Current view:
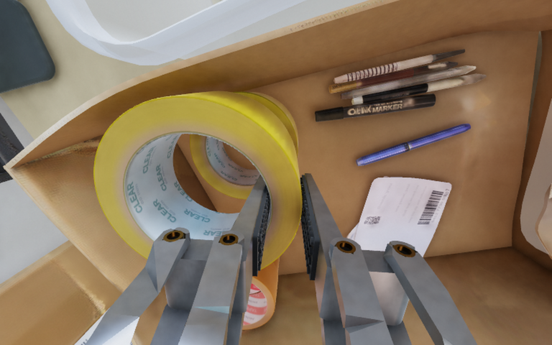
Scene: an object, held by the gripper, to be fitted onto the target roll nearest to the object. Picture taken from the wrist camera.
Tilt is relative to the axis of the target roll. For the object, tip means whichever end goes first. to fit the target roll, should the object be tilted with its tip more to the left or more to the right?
right
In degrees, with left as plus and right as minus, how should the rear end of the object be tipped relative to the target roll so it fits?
+3°
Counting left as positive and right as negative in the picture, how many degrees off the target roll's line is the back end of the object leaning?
-3°
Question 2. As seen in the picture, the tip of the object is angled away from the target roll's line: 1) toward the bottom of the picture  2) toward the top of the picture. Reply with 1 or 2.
2
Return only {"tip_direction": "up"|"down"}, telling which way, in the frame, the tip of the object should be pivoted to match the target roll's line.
{"tip_direction": "down"}
